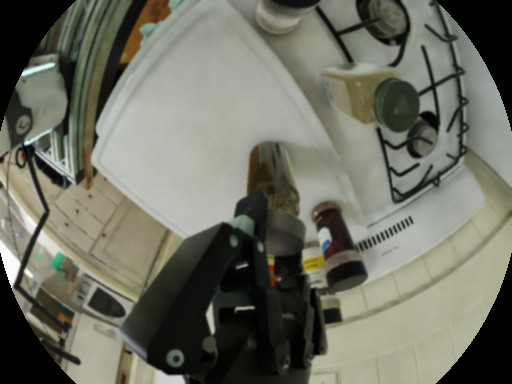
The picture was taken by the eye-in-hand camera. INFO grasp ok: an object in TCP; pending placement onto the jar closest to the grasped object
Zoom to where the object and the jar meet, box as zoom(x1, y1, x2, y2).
zoom(230, 160, 340, 270)
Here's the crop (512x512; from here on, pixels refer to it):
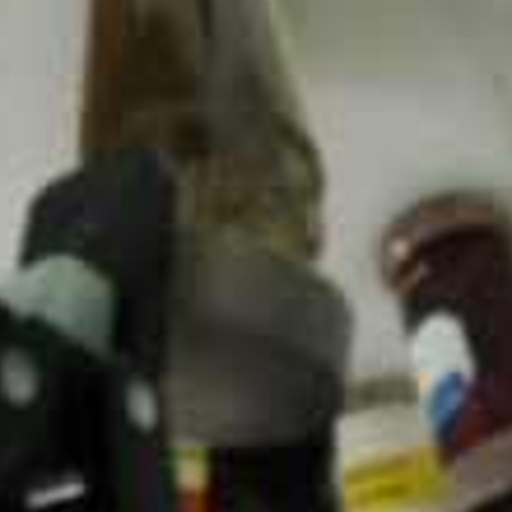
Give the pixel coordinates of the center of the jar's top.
(205, 250)
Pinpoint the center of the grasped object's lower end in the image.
(209, 312)
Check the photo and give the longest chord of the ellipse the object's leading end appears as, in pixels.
294
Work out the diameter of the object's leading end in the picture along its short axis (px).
148
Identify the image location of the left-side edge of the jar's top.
(84, 260)
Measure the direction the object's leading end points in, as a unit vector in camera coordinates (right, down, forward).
[0.23, -0.74, 0.63]
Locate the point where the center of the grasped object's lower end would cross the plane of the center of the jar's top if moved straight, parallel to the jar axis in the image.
(205, 259)
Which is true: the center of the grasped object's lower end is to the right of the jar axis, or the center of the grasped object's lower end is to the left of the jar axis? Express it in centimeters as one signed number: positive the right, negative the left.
0.0
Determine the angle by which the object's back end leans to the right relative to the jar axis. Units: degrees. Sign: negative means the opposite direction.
-14
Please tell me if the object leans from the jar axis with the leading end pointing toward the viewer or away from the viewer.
toward
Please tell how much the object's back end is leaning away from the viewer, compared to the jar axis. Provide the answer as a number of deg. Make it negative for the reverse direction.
8
